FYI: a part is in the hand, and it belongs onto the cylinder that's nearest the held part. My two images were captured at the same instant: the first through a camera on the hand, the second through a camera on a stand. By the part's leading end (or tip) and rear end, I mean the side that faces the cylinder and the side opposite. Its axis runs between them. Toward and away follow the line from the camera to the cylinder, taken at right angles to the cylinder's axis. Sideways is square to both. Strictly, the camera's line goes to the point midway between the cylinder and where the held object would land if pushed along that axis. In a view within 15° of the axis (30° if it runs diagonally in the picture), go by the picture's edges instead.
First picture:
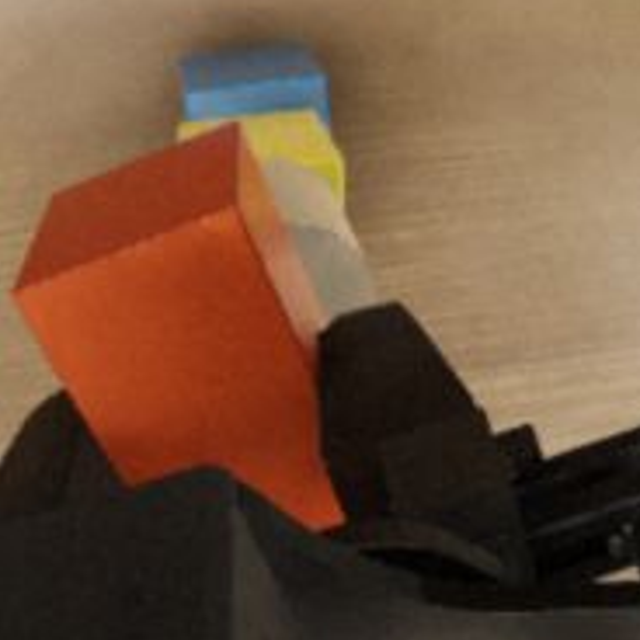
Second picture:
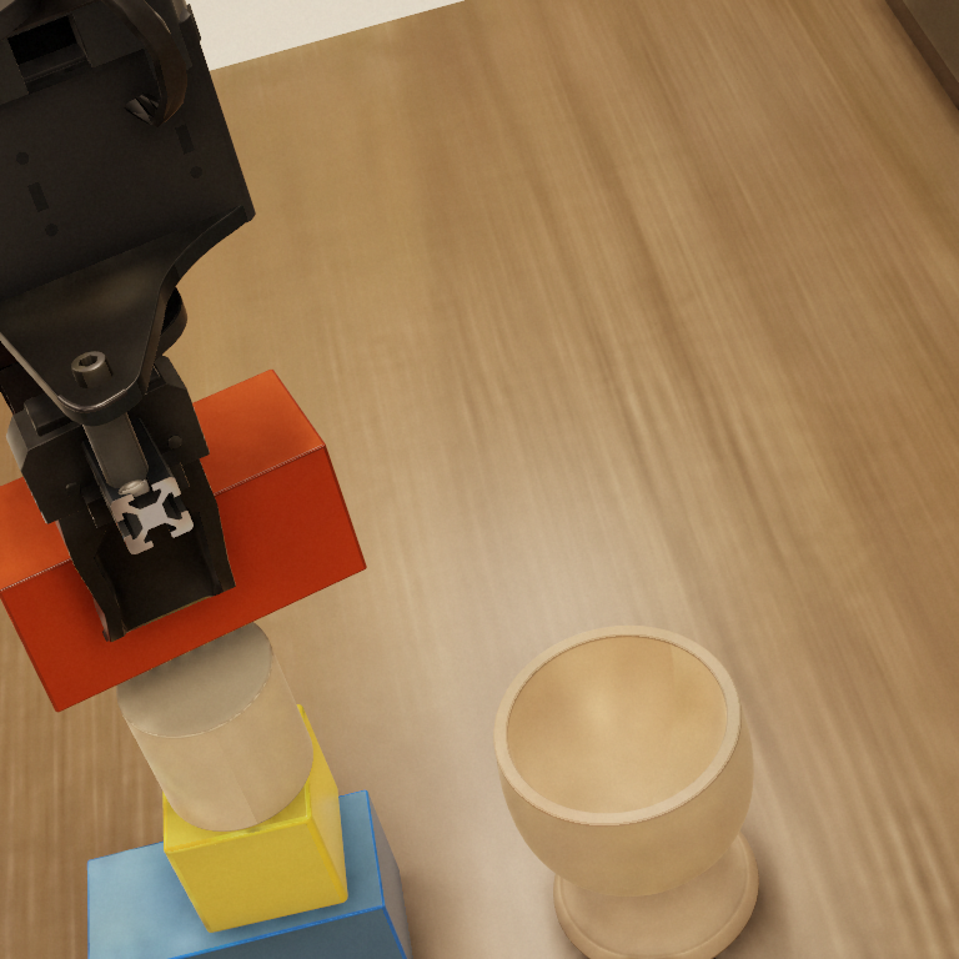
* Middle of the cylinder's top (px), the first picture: (286, 307)
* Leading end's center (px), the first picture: (226, 329)
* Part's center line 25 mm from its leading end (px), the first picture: (225, 428)
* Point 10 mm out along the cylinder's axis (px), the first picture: (295, 339)
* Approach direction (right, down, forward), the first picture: [-0.08, -0.52, 0.85]
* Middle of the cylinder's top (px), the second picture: (193, 671)
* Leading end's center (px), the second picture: (191, 595)
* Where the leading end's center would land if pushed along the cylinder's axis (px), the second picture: (205, 626)
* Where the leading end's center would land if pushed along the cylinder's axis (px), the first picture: (221, 301)
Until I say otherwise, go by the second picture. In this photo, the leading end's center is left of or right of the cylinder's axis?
Right
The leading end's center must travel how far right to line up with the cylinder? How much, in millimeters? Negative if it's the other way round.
-5.5
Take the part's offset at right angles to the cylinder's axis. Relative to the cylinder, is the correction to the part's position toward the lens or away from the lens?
Toward the lens
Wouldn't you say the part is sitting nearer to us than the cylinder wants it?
No
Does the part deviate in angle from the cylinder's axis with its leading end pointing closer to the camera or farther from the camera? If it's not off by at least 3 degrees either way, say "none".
Closer
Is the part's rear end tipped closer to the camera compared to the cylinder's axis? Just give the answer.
No
